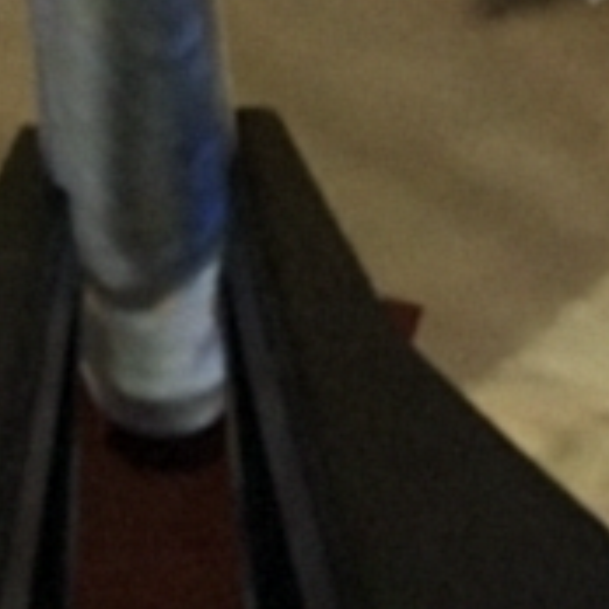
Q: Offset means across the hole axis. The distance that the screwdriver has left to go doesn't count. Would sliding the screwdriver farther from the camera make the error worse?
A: No
